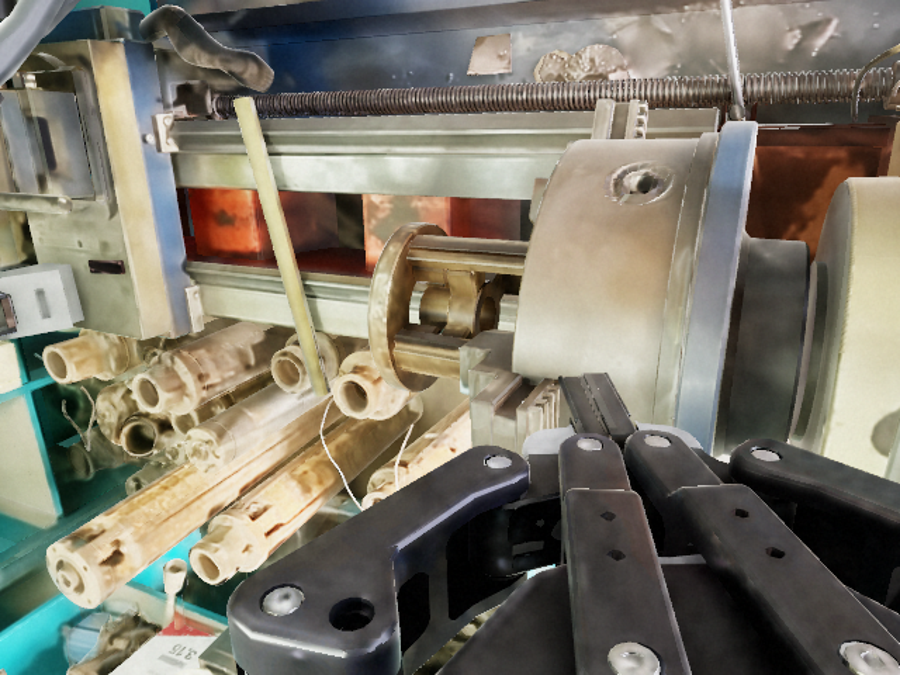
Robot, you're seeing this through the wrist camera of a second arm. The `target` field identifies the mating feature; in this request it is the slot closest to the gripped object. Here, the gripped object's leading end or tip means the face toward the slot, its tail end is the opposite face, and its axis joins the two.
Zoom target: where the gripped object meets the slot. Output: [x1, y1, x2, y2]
[0, 260, 150, 410]
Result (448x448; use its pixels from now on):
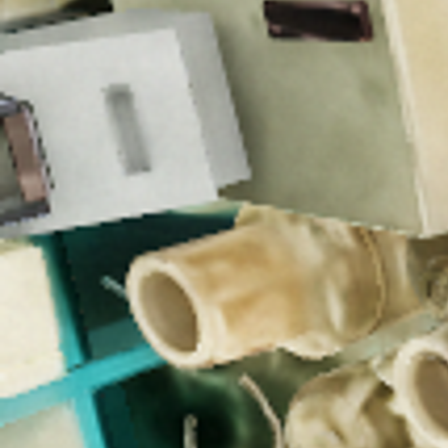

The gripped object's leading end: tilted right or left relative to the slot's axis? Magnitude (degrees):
right, 5.0°

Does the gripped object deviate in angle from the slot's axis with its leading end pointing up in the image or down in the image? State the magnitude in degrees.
Can't tell exactly from this view: probably between 12.0° up and 17.0° down. I'd look again from closer, or from another side.

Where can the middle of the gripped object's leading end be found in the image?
(28, 151)

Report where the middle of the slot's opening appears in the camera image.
(27, 146)

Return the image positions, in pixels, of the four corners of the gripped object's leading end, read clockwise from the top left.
(3, 109), (29, 105), (53, 193), (28, 197)

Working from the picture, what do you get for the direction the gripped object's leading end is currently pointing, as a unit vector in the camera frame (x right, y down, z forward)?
[-0.46, -0.23, 0.86]

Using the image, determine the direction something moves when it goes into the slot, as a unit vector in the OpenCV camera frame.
[-0.54, -0.22, 0.81]

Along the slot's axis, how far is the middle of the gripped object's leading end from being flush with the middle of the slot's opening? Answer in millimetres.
Unclear when looking along the axis: roughly 0 to 44 mm. A look from the side would settle it.

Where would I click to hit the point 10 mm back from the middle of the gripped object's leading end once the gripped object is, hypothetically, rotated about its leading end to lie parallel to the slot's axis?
(28, 156)

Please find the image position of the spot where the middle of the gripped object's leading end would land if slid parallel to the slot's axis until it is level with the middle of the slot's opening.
(29, 147)
